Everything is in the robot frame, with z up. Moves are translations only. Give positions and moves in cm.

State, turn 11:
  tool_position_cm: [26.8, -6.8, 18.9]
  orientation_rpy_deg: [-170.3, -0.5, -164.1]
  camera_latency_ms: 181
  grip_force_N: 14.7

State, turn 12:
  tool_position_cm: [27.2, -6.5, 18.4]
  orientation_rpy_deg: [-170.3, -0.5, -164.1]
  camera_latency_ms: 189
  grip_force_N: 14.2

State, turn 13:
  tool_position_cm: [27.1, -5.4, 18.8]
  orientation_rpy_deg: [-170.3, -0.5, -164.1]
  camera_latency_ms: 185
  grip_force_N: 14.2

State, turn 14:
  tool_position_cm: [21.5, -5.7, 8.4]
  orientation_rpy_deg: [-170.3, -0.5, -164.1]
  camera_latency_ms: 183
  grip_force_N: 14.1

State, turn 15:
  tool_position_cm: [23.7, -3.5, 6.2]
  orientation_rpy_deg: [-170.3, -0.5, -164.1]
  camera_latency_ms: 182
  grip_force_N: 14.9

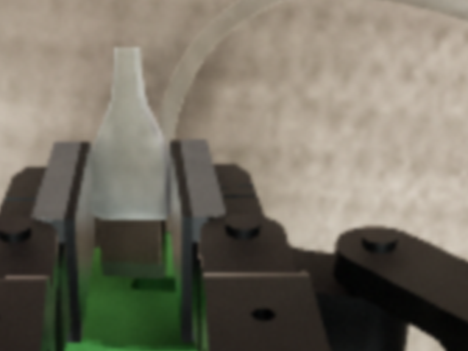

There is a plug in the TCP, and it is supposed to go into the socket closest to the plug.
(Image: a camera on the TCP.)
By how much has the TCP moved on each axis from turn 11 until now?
[-3.1, 3.3, -12.7]
